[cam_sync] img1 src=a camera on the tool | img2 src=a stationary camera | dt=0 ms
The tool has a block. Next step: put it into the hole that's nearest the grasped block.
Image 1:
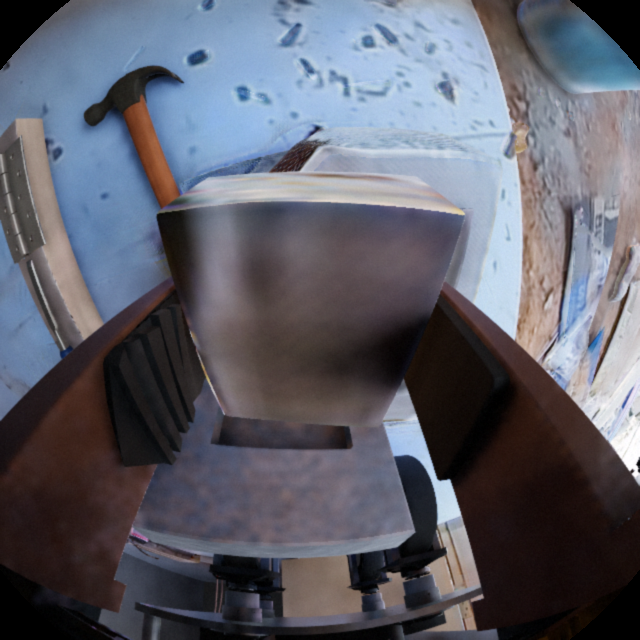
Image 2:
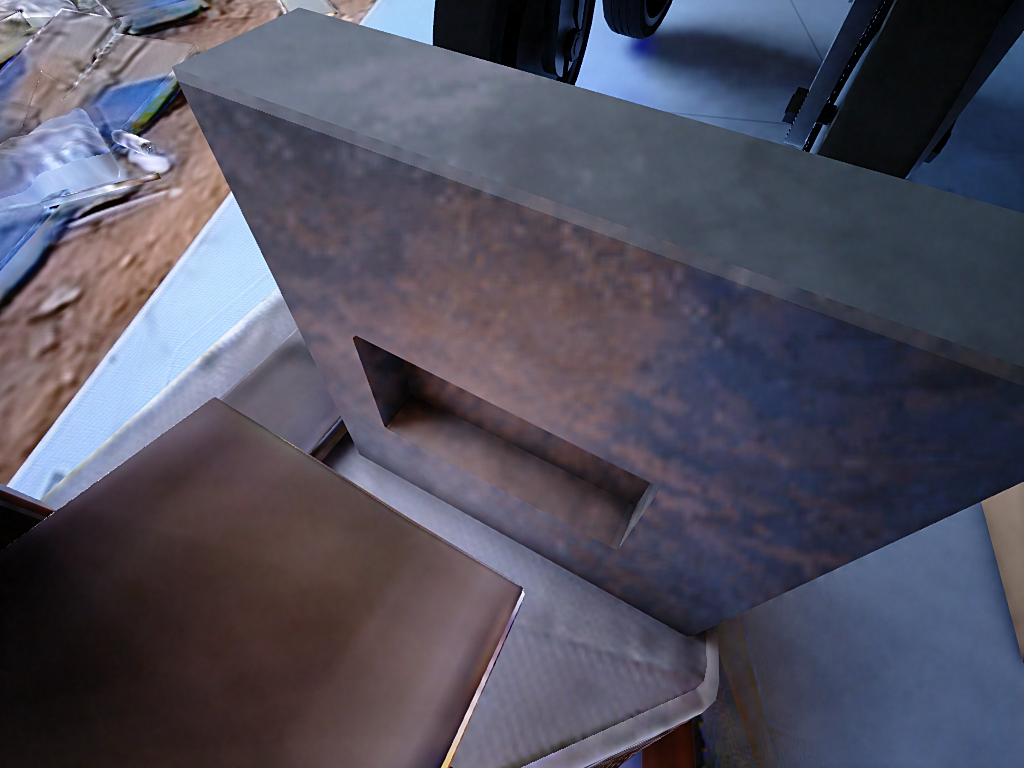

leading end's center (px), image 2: [365, 522]
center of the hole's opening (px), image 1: [281, 418]
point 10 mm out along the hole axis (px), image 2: [463, 495]
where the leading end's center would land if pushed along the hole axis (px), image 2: [450, 406]

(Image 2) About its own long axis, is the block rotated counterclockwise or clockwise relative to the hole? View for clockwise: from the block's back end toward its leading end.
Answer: clockwise

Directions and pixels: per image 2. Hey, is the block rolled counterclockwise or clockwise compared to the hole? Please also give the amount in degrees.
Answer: 4° clockwise

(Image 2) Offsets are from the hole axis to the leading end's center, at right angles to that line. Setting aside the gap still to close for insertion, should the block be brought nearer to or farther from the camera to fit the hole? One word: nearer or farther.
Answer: farther

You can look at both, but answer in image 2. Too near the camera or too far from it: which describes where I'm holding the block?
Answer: Too near the camera.
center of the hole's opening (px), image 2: [493, 449]
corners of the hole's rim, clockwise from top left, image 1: [222, 389], [342, 391], [353, 448], [209, 447]
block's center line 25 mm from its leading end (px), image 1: [305, 340]

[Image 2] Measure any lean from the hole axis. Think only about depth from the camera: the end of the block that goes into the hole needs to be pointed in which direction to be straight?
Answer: Toward the camera
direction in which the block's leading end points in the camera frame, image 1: [-0.05, 0.75, 0.66]
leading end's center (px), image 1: [304, 392]
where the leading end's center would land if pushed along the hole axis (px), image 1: [302, 433]

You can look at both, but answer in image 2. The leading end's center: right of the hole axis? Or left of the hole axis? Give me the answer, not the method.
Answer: left
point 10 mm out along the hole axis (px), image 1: [280, 402]
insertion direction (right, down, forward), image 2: [0.48, -0.71, 0.51]

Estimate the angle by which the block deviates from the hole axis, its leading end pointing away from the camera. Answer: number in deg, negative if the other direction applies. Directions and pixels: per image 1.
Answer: 11

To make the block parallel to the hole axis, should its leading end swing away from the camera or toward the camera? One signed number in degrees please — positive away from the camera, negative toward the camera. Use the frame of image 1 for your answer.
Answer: -11
